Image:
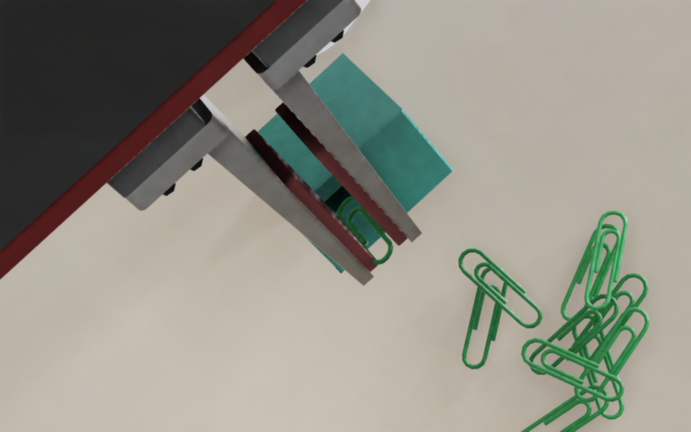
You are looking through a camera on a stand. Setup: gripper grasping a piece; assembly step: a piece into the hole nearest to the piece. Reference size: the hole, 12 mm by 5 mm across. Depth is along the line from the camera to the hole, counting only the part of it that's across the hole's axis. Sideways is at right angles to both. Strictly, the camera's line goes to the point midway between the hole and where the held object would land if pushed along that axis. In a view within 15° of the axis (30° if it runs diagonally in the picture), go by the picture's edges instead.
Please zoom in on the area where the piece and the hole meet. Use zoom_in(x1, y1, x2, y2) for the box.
zoom_in(290, 150, 400, 260)
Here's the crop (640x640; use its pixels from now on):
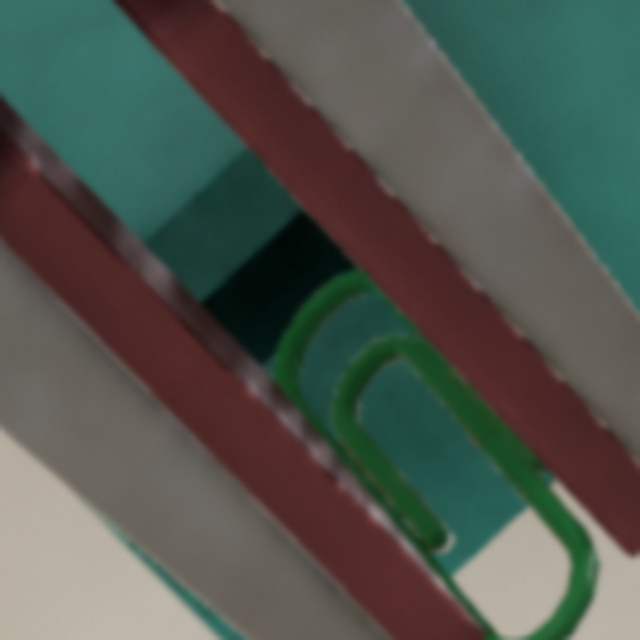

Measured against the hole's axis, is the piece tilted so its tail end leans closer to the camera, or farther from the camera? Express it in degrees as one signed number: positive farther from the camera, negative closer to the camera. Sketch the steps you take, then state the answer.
Leading end at [307, 308]
30 mm back along its center line: [575, 621]
If it were straight, that would be at [592, 631]
The difference has a component of 17.7 px closer to the camera
At about 18.08 px/mm, that's 17.7 / 18.08 = 1.0 mm
Its tail end leans asin(1.0 / 30) = 2° that way, so its leading end points farther from the camera
Final answer: -2

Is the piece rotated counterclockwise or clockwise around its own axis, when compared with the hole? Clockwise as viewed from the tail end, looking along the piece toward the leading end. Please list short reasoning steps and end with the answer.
Across its leading end, its midline runs from [265, 359] to [349, 256]
Matched to the hole, that would run from [257, 353] to [356, 263]
So it's rolled about 10° counterclockwise
Final answer: counterclockwise

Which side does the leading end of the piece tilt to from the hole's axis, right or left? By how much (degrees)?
1 degree right

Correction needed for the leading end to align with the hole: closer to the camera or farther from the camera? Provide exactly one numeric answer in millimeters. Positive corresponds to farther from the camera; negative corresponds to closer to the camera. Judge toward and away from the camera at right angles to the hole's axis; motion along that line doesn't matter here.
0.1

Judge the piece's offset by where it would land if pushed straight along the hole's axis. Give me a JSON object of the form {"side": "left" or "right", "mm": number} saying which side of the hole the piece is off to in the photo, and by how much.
{"side": "right", "mm": 2.1}

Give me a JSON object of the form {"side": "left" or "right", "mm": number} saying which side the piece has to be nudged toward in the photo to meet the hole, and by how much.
{"side": "left", "mm": 2.1}

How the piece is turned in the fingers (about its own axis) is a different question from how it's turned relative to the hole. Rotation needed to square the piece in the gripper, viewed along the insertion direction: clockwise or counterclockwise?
Clockwise
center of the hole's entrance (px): [252, 316]
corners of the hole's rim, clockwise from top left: [123, 373], [319, 193], [379, 258], [185, 437]
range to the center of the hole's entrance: 40.4 cm
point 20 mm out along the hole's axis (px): [435, 526]
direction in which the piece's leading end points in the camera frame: [-0.38, -0.45, 0.81]
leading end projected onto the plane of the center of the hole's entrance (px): [286, 284]
